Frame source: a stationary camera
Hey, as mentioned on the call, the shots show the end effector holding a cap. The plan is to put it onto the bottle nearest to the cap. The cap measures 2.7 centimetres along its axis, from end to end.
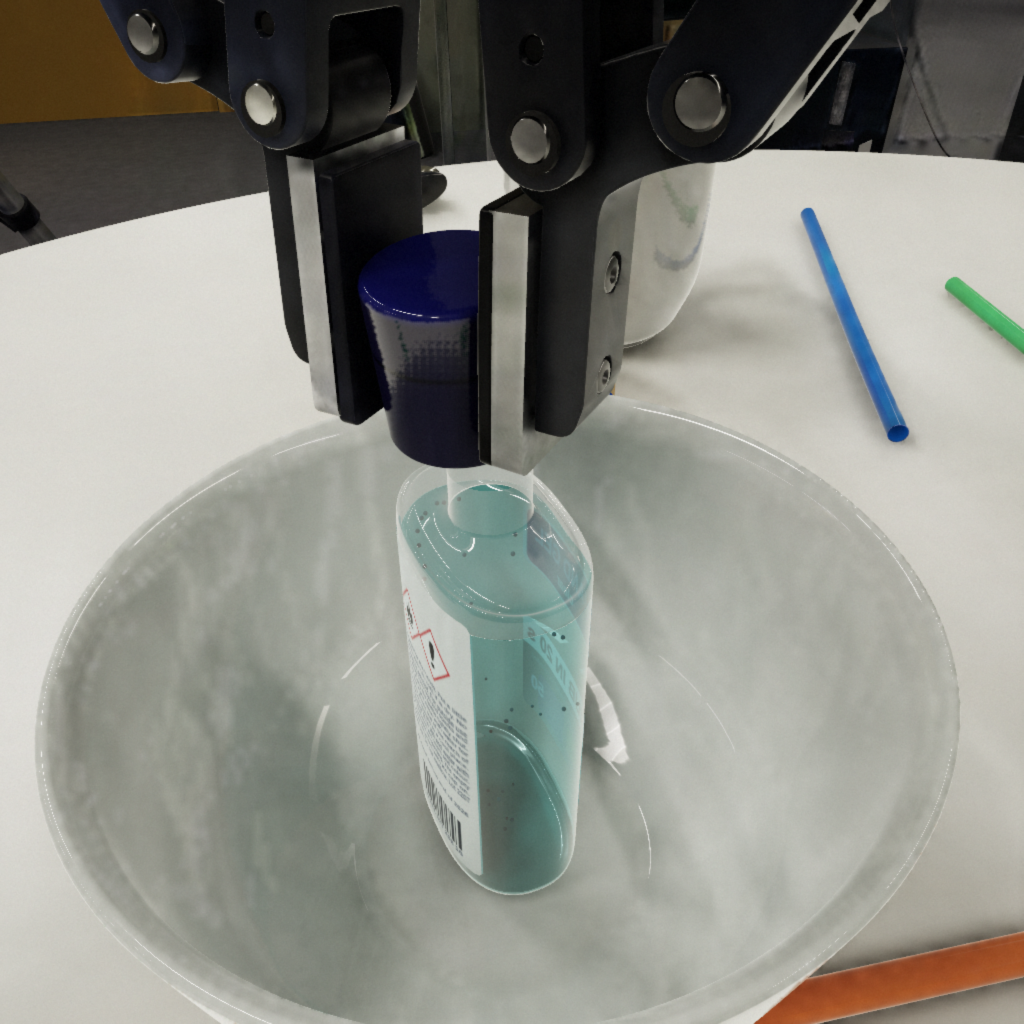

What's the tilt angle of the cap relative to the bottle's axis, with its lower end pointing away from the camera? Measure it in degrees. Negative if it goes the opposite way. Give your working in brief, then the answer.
Lower end at (464, 420)
20 mm back along its center line: (449, 309)
If it were straight, that would be at (459, 301)
The difference has a component of 6.6 px toward the camera
At about 2.94 px/mm, that's 6.6 / 2.94 = 2.2 mm
Its top leans asin(2.2 / 20) = 6° that way, so its lower end points away from the camera
Answer: 6
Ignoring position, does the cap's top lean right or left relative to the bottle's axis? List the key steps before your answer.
Lower end at (464, 420)
20 mm back along its center line: (449, 309)
If it were straight, that would be at (459, 301)
The difference has a component of 9.6 px left
At about 6.96 px/mm, that's 9.6 / 6.96 = 1.4 mm
Its top leans asin(1.4 / 20) = 4° that way, so its lower end points right
Answer: left
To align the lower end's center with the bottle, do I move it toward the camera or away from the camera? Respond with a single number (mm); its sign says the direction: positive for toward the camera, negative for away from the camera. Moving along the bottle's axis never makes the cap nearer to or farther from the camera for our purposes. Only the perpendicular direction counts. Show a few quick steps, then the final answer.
Lower end at (464, 420), bottle at (489, 508)
Gap along the axis ≈ 22.5 mm
Pushed straight on, it lands at (469, 531)
Its miss has a component of 22.3 px toward the camera
Scale that way ≈ 3.47 px/mm
Offset = 22.3 / 3.47 = 6.4 mm
Answer: -6.4
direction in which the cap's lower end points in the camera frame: [0.07, 0.72, 0.69]
